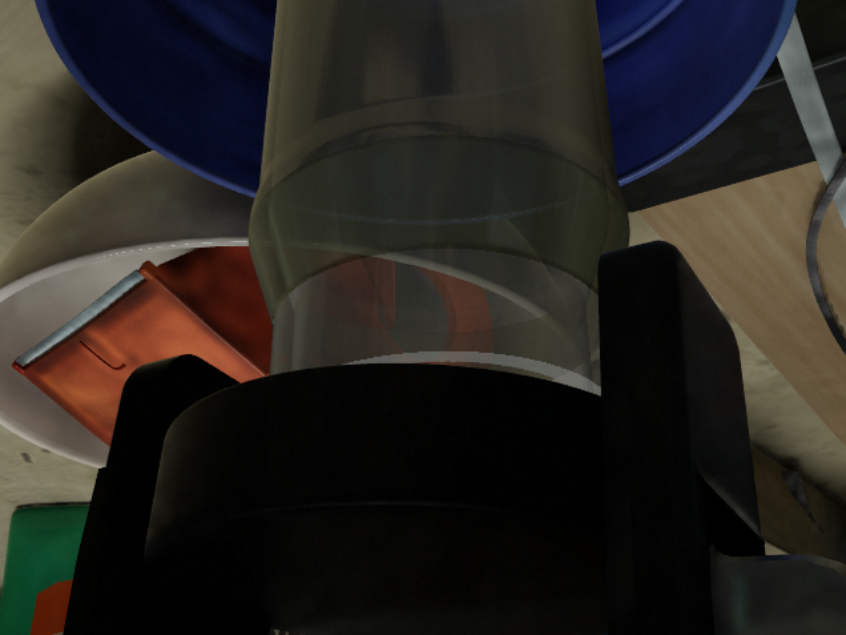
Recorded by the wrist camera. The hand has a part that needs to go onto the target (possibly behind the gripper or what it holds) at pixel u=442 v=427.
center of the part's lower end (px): (423, 470)
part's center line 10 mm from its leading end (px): (418, 575)
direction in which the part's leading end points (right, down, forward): [0.03, -0.83, 0.55]
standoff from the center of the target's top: 11 mm
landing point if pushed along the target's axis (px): (423, 368)
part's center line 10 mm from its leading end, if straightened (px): (424, 575)

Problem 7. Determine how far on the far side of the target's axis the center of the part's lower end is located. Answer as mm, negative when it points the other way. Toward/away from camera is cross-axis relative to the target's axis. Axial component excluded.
-16

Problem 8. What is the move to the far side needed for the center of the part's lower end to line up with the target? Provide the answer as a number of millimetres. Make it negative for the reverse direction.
16

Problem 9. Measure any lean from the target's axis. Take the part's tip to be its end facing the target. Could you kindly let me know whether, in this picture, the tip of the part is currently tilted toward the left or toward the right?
The tip is tilted toward the right.

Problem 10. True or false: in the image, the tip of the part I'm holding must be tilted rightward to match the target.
False
